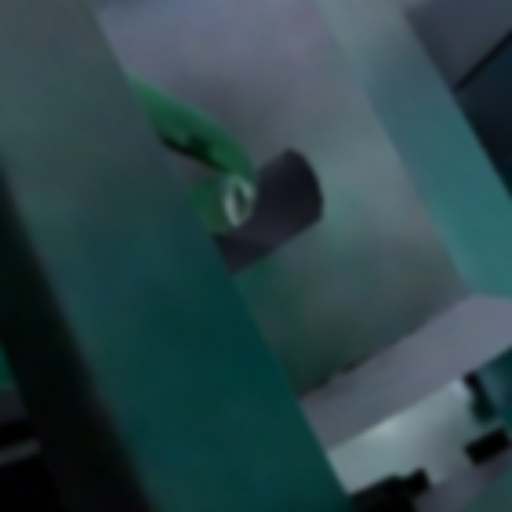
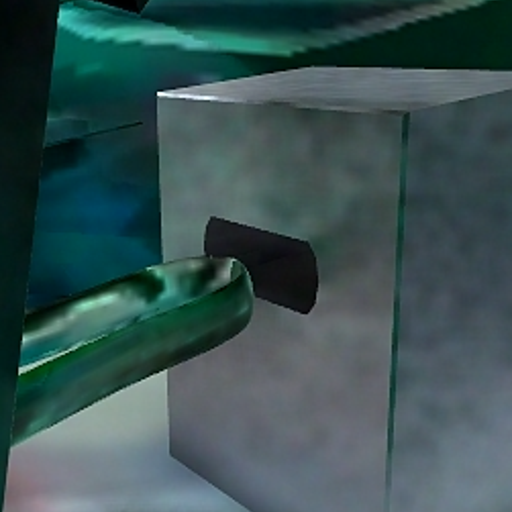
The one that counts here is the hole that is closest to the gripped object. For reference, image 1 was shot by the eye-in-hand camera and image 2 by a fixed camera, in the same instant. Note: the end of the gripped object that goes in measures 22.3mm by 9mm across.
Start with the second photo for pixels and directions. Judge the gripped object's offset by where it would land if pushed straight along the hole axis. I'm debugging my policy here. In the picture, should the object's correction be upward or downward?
Upward
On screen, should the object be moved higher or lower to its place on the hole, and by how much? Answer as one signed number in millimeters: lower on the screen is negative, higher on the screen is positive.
+2.1 mm
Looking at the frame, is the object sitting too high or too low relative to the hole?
Too low
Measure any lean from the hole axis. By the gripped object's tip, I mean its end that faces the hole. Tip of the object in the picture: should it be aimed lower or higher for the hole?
lower
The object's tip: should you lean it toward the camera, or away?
away
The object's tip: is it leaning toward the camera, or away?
toward
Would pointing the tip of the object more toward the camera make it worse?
Yes
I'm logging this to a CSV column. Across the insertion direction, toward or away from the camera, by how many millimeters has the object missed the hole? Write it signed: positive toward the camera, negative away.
-1.8
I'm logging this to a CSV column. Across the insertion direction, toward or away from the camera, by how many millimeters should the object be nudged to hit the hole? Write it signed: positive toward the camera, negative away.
1.8
